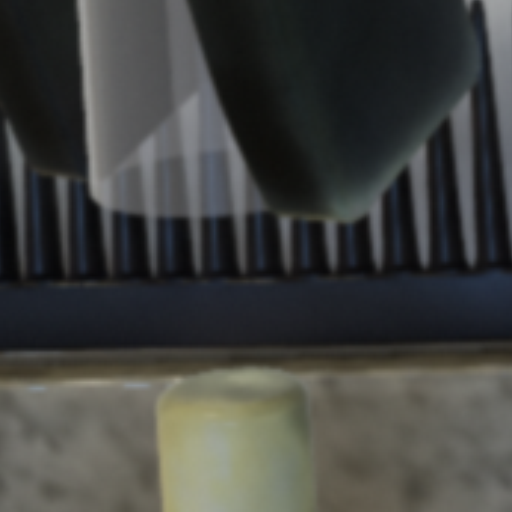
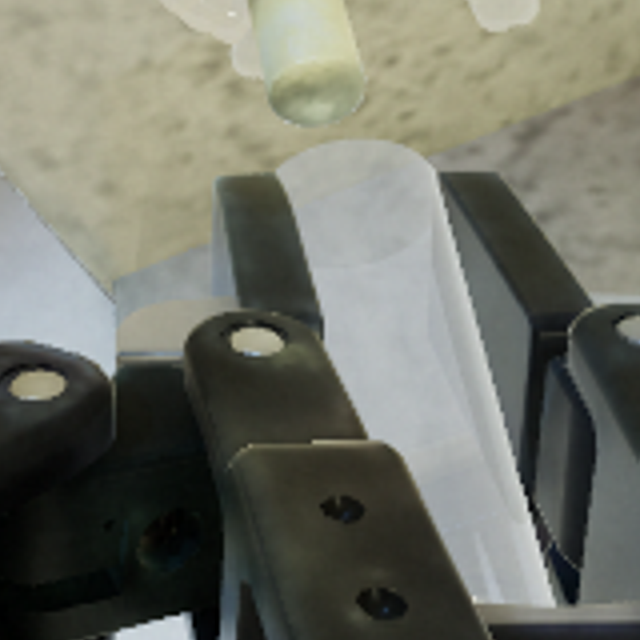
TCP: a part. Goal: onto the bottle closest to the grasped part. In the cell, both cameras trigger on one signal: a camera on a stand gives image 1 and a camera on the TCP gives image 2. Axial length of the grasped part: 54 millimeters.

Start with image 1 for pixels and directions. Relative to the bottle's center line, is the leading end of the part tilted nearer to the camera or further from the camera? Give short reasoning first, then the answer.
If it were straight, the part would be seen about 79° from end-on
It's seen about 76° from end-on
Its rear end leans 79 - 76 = 3° nearer to the camera, so its leading end points further from the camera
Answer: Further
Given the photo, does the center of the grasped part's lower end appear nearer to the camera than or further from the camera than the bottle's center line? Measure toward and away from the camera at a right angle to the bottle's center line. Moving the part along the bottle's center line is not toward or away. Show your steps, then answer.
Image 1: leading end at (226, 180), bottle at (232, 386)
Image 2: leading end at (347, 205), bottle at (318, 96)
Let g be the gap along the axis, d the offset away from image 1's camera, and s the offset to the right in image 1
s ≈ 0.7 mm
In image 1 it looks 15.8 mm out along the axis: 0.95 g + 0.3 d = 15.8
In image 2 it looks 0.5 mm across the axis (right is positive): 0.44 d - 0.9 s = 0.5
Solving: g = 15.8 mm, d = 2.6 mm
Answer: Further
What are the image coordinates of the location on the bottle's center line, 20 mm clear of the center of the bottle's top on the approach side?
(214, 135)
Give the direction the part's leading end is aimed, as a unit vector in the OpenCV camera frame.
[0.07, 0.99, 0.13]
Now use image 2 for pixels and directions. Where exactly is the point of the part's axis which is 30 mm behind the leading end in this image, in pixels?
(395, 422)
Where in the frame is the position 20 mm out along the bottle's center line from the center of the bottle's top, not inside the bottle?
(347, 220)
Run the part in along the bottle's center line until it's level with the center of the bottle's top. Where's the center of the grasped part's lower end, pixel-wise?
(324, 109)
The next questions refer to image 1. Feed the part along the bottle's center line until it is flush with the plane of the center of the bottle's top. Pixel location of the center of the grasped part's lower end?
(239, 377)
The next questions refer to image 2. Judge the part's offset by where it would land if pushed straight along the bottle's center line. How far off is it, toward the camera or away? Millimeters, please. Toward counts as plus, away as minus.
-2.4 mm
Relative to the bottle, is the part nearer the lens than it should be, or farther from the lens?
Farther
